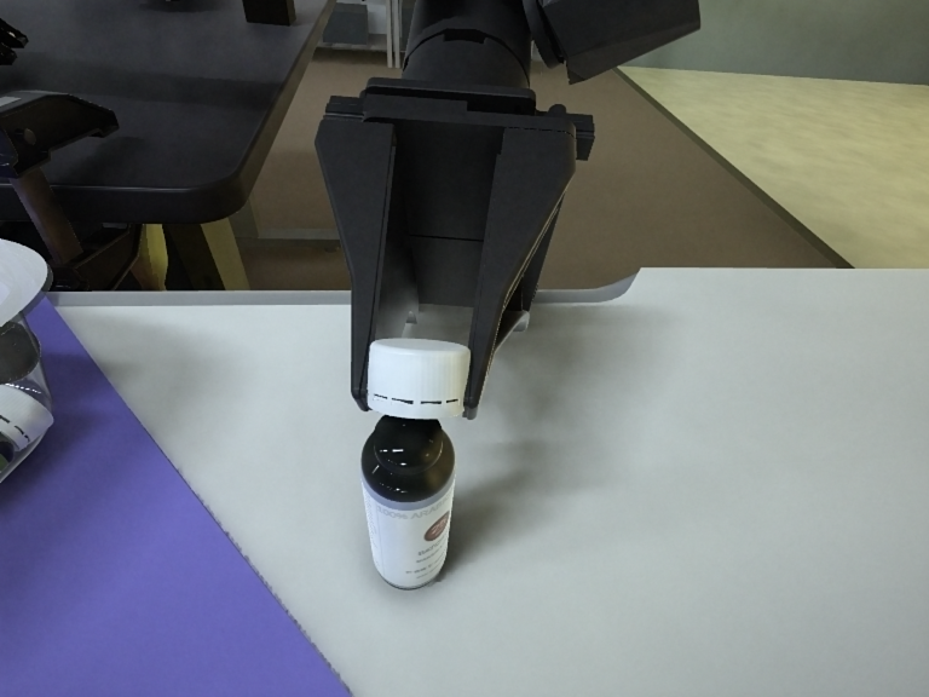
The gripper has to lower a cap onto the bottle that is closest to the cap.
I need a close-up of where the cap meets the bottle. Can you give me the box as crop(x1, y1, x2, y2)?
crop(250, 310, 460, 520)
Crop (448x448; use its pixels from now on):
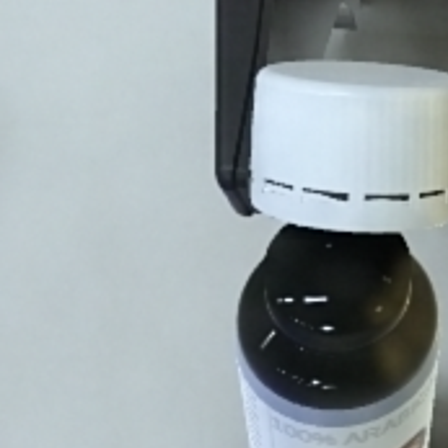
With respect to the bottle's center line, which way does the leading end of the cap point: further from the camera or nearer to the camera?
Nearer
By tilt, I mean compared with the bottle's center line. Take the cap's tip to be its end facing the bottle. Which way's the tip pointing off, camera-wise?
Toward the camera.
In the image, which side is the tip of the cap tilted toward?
Left
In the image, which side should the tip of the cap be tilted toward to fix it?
Right
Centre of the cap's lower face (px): [356, 204]
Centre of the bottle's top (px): [338, 263]
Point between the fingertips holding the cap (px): [344, 210]
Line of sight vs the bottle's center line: 35°
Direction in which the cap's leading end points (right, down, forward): [-0.07, 0.99, 0.12]
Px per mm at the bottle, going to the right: 9.3
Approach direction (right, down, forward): [-0.07, 0.71, 0.70]
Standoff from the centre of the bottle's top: 1.08 cm
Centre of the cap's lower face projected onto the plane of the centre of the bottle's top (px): [356, 266]
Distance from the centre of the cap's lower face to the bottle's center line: 0.20 cm
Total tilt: 37°
